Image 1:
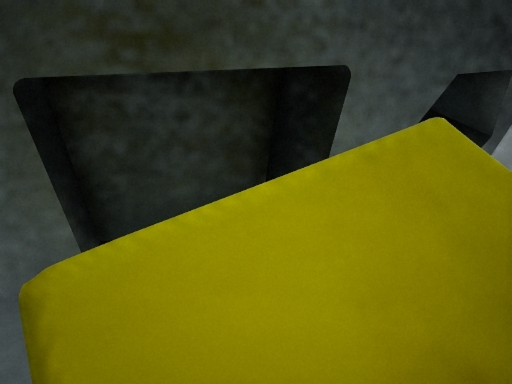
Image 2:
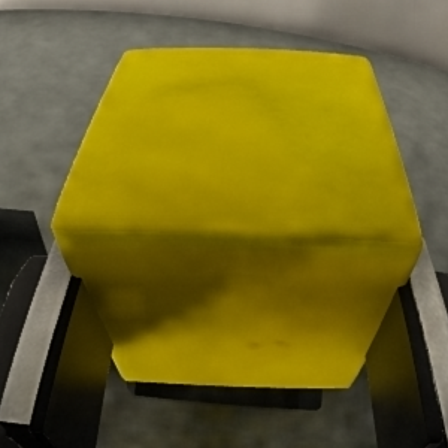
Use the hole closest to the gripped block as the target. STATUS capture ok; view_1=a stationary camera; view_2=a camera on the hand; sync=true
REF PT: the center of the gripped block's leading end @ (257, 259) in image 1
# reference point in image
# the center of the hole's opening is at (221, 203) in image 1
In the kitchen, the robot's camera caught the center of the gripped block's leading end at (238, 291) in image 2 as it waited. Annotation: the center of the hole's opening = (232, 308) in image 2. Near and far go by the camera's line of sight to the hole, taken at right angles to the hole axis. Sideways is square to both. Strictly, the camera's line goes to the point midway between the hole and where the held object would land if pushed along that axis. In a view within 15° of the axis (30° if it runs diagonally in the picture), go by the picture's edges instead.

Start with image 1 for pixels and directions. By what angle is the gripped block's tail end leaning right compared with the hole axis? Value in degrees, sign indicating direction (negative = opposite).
1.1

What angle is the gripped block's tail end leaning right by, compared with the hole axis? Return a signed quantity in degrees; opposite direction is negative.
1.1

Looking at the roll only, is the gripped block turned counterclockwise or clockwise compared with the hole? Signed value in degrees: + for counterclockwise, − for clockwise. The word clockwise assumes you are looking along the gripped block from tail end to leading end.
0.7

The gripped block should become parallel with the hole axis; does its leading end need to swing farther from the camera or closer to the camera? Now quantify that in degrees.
18.2° farther
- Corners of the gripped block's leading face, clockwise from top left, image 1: (4, 266), (439, 108), (310, 258), (122, 371)
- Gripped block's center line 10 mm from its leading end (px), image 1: (293, 315)
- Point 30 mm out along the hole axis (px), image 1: (309, 344)
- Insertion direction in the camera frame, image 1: [-0.46, -0.57, 0.68]
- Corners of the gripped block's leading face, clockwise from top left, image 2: (151, 212), (333, 217), (350, 390), (120, 383)
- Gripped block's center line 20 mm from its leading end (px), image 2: (238, 236)
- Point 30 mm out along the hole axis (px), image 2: (249, 271)
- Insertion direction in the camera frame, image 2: [-0.17, 0.31, 0.93]
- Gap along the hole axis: 0.015 m
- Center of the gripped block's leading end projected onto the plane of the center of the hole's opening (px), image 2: (231, 307)
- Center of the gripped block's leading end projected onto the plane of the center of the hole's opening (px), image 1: (222, 204)
